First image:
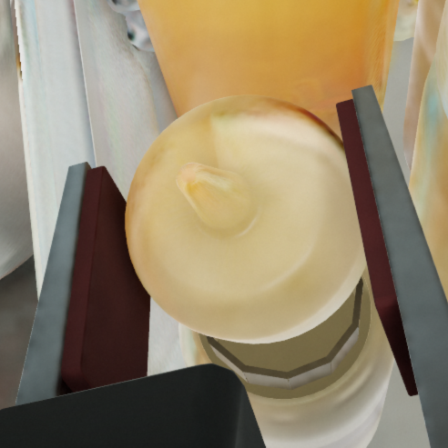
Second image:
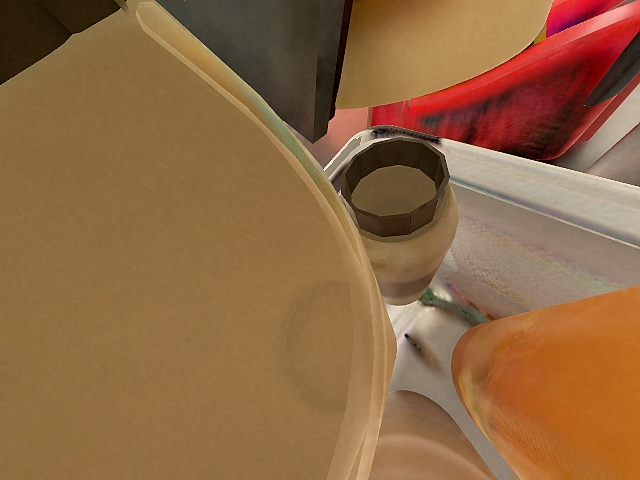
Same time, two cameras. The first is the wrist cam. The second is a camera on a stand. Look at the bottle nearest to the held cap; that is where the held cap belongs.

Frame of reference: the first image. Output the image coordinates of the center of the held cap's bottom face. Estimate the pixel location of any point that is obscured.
(258, 224)
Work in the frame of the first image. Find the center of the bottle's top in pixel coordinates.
(278, 291)
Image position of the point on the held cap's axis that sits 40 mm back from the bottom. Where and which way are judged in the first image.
(190, 177)
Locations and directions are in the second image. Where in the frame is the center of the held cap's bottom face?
(399, 61)
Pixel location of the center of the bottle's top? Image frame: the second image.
(390, 175)
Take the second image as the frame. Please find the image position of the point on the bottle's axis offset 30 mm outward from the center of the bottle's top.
(386, 87)
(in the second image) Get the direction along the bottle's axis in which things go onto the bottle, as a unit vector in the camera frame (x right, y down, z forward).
[0.32, 0.42, 0.85]
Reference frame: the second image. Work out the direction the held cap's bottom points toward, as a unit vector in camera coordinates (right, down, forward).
[0.29, 0.61, 0.74]
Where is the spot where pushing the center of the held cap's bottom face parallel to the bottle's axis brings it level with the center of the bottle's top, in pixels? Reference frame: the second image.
(398, 177)
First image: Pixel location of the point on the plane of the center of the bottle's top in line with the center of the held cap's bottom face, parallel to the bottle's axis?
(272, 278)
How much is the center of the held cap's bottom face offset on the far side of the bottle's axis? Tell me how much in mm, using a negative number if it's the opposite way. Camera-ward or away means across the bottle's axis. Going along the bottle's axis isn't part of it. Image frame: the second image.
-1.4
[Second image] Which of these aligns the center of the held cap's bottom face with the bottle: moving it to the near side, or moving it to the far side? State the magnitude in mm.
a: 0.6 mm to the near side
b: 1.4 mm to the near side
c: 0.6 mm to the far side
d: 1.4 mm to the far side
d
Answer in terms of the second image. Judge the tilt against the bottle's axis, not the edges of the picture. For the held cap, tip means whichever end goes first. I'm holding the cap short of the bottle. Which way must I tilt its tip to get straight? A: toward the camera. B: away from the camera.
B
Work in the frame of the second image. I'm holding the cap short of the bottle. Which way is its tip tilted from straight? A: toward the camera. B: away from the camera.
A
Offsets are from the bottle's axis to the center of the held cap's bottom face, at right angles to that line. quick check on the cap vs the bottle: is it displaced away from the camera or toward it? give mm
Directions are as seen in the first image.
away from the camera, 3.1 mm
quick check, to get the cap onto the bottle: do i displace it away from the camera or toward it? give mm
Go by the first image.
toward the camera, 3.1 mm
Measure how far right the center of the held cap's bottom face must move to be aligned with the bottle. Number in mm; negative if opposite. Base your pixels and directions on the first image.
+0.4
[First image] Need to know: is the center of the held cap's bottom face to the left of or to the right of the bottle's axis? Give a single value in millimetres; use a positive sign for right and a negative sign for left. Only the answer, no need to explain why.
-0.4
